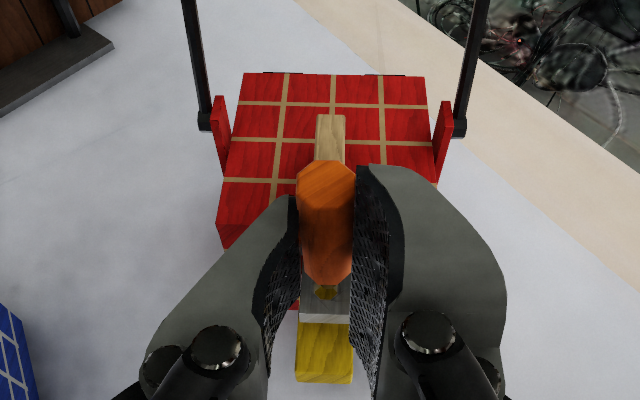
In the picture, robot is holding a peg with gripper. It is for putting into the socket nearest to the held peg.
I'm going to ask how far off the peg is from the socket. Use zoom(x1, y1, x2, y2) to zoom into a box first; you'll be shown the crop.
zoom(280, 220, 380, 320)
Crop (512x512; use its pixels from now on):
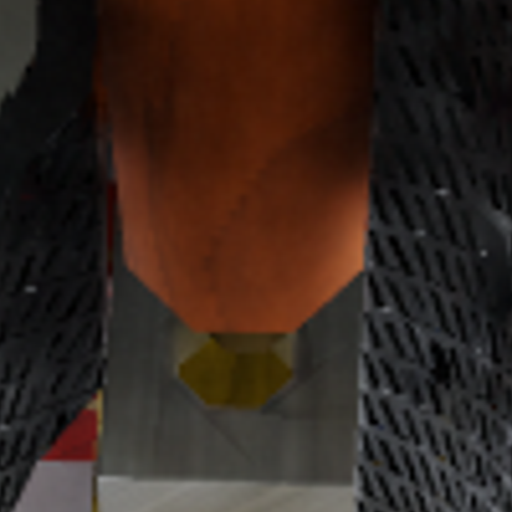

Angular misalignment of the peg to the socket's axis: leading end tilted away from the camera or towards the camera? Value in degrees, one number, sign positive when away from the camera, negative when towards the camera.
5

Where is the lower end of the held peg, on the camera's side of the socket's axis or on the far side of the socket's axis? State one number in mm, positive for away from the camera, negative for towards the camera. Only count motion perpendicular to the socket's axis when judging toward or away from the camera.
0

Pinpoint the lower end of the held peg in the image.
(247, 328)

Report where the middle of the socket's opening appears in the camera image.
(235, 346)

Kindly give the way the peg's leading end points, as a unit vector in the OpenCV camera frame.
[0.02, 0.51, 0.86]

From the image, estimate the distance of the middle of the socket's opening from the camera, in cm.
16.7 cm

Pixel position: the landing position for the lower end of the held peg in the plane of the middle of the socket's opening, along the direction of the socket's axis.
(247, 345)
